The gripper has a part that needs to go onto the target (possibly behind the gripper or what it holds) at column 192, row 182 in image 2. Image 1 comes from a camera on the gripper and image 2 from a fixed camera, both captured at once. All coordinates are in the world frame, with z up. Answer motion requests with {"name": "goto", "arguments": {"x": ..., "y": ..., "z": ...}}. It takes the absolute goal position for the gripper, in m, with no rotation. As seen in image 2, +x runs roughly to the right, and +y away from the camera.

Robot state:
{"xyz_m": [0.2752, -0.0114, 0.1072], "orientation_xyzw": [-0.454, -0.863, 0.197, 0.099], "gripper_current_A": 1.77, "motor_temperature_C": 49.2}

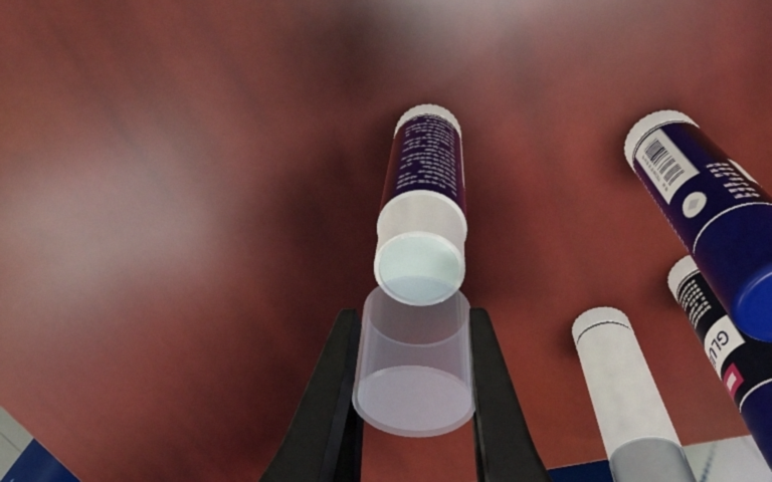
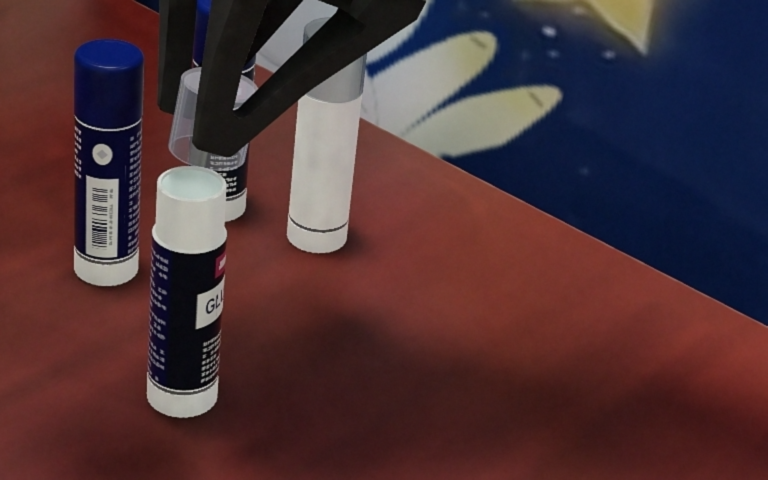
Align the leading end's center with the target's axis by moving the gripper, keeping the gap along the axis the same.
{"name": "goto", "arguments": {"x": 0.2712, "y": -0.0138, "z": 0.1072}}
